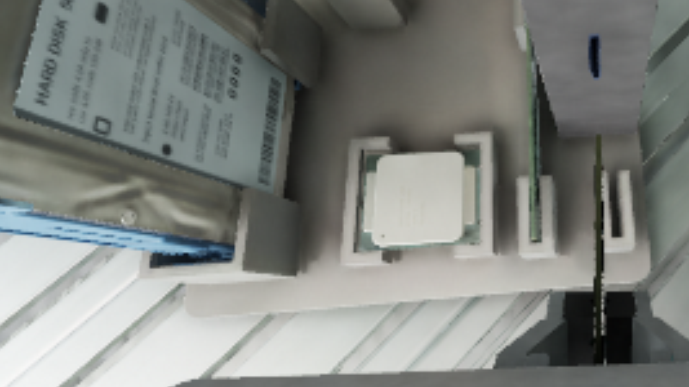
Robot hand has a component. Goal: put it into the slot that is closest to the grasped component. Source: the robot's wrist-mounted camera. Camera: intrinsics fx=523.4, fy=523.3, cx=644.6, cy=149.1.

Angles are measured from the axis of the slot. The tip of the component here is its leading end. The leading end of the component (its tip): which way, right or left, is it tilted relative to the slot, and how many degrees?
Right, 4°
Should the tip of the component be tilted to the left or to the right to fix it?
The tip should be tilted to the left.
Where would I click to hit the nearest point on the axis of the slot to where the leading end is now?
[601, 147]
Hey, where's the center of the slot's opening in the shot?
[594, 58]
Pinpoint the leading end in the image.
[599, 148]
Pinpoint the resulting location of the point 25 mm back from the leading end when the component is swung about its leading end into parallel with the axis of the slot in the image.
[604, 221]
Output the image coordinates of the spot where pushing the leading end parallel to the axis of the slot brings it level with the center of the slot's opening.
[593, 60]
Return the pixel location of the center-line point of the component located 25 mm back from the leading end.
[599, 221]
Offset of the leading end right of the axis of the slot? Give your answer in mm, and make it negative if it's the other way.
-1
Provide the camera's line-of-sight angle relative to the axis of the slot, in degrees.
63 degrees
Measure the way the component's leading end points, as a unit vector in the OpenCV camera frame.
[-0.02, -0.96, 0.28]
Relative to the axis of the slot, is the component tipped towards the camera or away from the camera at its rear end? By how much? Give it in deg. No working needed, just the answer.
0 degrees
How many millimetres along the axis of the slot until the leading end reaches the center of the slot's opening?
33 mm
